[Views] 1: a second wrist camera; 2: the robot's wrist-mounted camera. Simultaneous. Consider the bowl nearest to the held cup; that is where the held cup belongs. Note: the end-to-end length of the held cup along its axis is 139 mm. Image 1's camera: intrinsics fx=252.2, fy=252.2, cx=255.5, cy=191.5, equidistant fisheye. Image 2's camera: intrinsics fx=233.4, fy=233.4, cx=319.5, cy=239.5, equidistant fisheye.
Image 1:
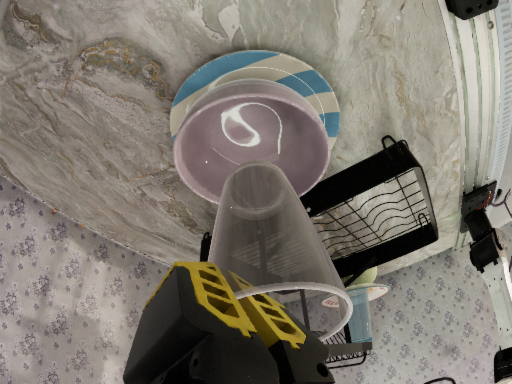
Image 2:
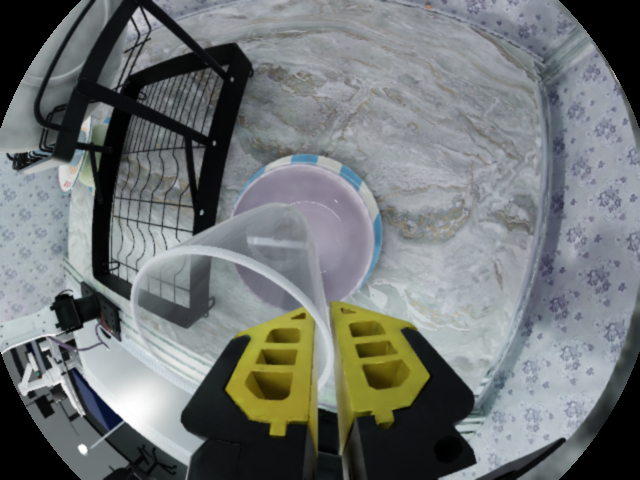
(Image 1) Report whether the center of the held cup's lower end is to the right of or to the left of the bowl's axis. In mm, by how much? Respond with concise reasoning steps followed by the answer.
Leading end at [256, 189], bowl at [252, 164]
Gap along the axis ≈ 22.2 mm
Pushed straight in, it lands at [255, 171]
Its miss has a component of 3.1 px right
Scale that way ≈ 1.02 px/mm
Offset = 3.1 / 1.02 = 3.0 mm
Answer: 3.0 mm right
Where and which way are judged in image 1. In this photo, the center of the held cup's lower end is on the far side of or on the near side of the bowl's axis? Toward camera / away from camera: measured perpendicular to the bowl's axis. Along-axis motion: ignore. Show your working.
Image 1: leading end at [256, 189], bowl at [252, 164]
Image 2: leading end at [278, 235], bowl at [294, 240]
Let g be the gap along the axis, d the offset away from image 1's camera, and s the offset to the right in image 1
s ≈ 3.0 mm
In image 1 it looks 23.1 mm out along the axis: 0.7 g + 0.71 d - 0.01 s = 23.1
In image 2 it looks -8.3 mm across the axis (down is positive): -0.91 d + 0.41 s = -8.3
Solving: g = 22.4 mm, d = 10.5 mm
Answer: far side
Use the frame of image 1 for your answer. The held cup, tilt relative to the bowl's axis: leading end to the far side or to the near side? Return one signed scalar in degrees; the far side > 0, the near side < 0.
17
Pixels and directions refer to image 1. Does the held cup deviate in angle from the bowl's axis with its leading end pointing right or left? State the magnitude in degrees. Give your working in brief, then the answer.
Leading end at [256, 189]
50 mm back along its center line: [261, 224]
If it were straight, that would be at [257, 235]
The difference has a component of 3.5 px right
At about 1.25 px/mm, that's 3.5 / 1.25 = 2.8 mm
Its rear end leans asin(2.8 / 50) = 3° that way, so its leading end points left
Answer: 3 deg left
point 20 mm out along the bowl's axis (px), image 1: [252, 179]
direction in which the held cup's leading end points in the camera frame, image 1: [-0.08, -0.55, 0.83]
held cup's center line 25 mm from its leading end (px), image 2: [273, 245]
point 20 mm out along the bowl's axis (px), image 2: [288, 242]
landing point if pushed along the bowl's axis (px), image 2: [285, 234]
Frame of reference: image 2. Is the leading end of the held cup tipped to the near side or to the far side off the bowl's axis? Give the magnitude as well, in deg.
5 deg to the far side
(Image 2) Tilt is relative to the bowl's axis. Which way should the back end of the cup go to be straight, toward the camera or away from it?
Away from the camera, by 5°.
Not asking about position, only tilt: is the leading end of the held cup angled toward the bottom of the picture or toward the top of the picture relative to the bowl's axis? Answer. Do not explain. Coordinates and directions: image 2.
up
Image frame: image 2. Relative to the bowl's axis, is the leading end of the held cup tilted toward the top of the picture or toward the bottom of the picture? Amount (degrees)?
17 deg up
